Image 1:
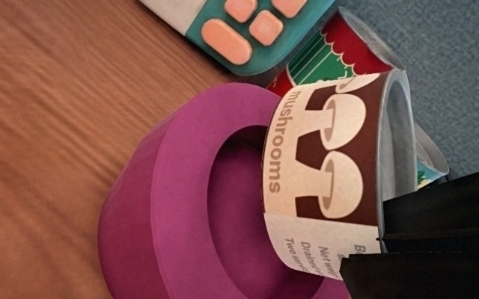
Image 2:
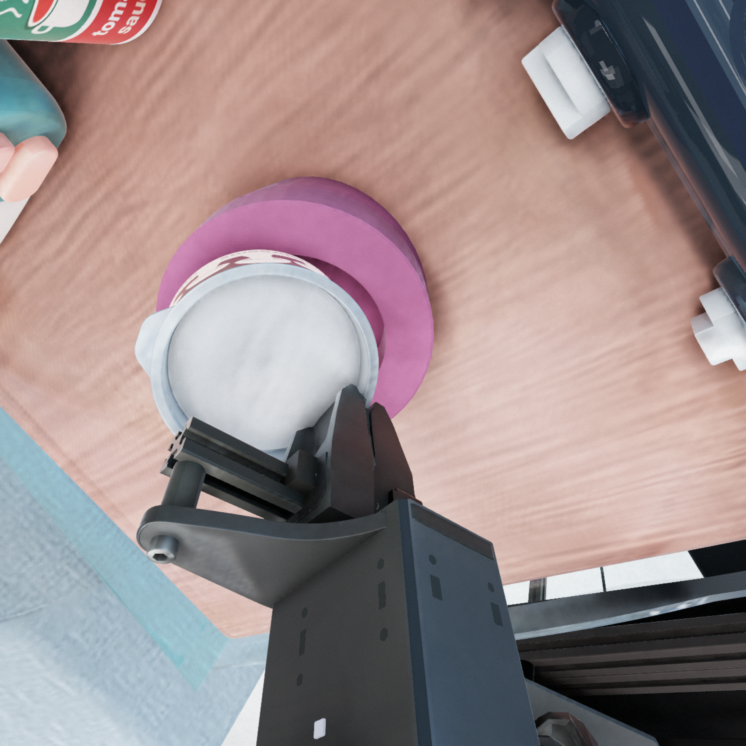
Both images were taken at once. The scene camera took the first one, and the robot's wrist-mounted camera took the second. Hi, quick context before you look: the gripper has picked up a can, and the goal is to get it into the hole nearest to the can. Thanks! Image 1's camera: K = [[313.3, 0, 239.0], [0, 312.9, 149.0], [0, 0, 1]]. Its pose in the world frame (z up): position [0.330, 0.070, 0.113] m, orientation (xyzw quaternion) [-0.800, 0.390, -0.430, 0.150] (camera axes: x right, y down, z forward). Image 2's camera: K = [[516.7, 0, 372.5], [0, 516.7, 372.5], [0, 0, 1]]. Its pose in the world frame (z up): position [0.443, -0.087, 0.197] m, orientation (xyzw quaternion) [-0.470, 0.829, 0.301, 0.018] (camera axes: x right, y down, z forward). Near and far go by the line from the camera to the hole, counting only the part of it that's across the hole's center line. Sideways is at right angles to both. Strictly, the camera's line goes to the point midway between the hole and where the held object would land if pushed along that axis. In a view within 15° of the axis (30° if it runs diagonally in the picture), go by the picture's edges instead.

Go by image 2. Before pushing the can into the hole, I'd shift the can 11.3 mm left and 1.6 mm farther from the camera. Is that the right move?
No. That move goes the wrong way. Swing the can's rear end 11 degrees left and 15 degrees farther from the camera, pivoting on its leading end. Shift the can 11.3 mm right and 1.6 mm farther from the camera. Then push it straight in.
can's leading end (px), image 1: [307, 175]
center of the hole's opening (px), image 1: [279, 210]
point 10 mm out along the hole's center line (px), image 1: [301, 205]
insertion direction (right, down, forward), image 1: [-0.66, 0.29, 0.69]
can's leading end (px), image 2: [262, 343]
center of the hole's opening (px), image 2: [296, 341]
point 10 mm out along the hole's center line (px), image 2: [292, 354]
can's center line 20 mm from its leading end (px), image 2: [267, 362]
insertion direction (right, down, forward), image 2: [0.00, -0.52, 0.85]
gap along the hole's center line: 11.9 mm
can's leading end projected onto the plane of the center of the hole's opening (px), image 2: [268, 328]
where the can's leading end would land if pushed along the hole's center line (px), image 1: [282, 182]
